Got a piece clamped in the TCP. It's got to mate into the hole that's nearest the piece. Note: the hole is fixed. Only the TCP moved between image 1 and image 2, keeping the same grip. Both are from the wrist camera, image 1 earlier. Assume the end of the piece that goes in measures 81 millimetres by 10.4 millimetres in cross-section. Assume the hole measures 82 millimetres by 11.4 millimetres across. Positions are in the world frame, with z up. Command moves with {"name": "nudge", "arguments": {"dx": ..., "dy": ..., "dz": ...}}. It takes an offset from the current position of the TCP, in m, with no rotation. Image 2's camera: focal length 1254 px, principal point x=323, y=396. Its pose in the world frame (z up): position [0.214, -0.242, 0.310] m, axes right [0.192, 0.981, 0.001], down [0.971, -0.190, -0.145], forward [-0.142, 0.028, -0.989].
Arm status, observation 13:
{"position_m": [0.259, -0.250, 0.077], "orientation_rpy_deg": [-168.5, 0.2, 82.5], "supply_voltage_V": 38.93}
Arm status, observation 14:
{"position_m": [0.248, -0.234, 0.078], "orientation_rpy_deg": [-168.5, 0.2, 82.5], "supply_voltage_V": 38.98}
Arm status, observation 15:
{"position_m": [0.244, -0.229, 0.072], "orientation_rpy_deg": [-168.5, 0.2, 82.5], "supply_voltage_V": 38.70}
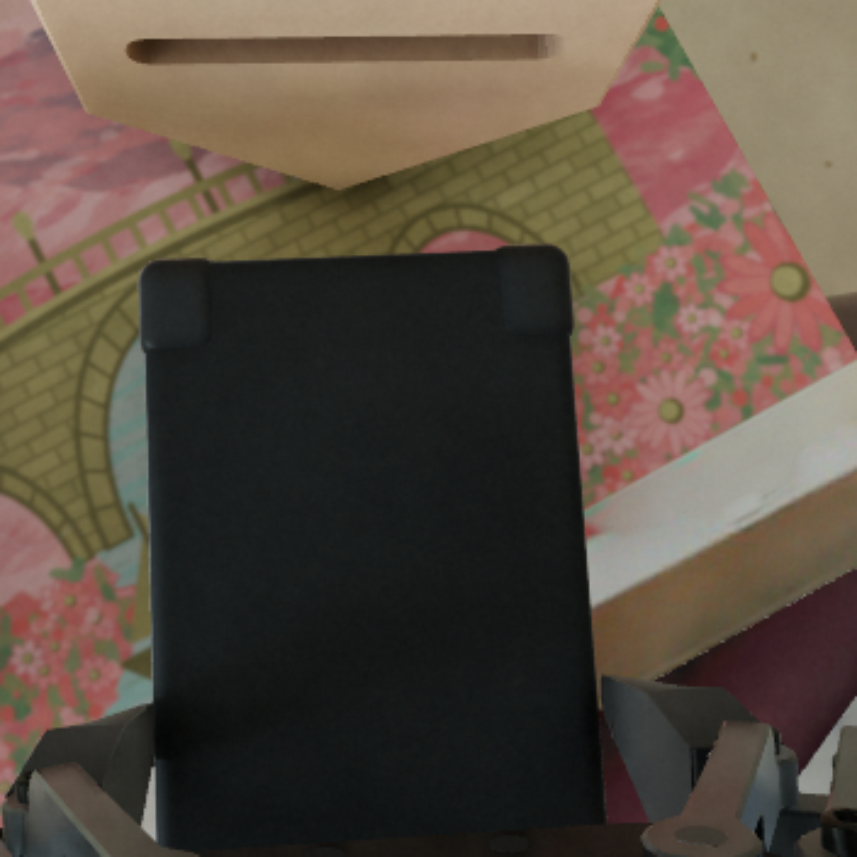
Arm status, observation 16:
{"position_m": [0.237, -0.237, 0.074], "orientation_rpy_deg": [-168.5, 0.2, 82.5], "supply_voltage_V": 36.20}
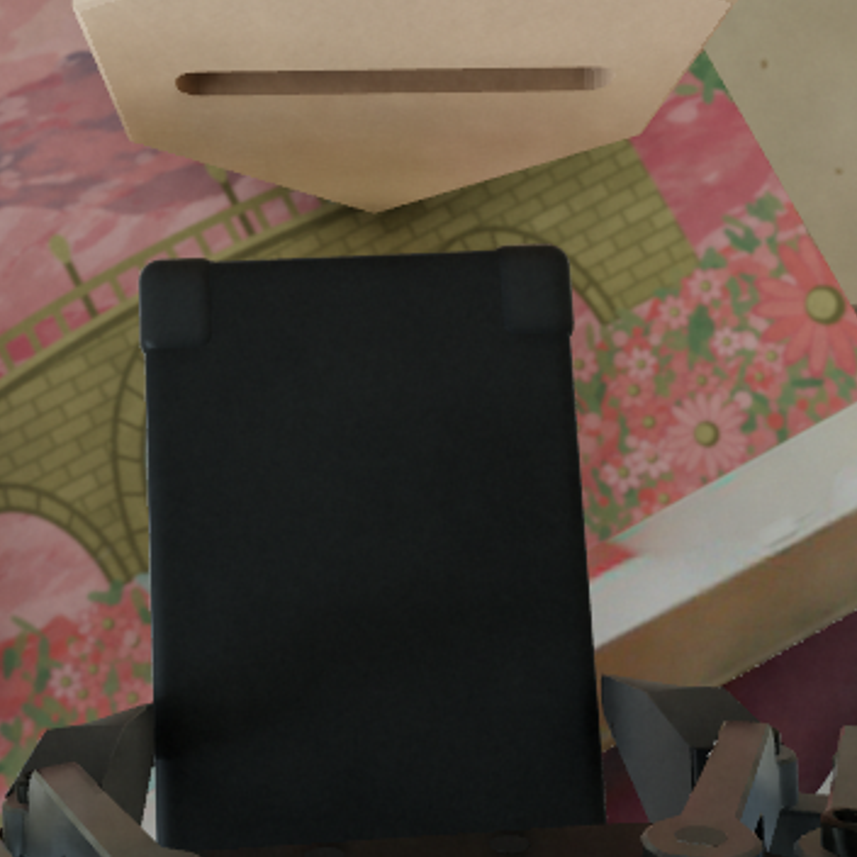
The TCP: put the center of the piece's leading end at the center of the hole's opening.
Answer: {"name": "nudge", "arguments": {"dx": -0.029, "dy": 0.014, "dz": 0.007}}
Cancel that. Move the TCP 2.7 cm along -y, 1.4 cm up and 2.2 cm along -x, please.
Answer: {"name": "nudge", "arguments": {"dx": -0.022, "dy": -0.027, "dz": 0.014}}
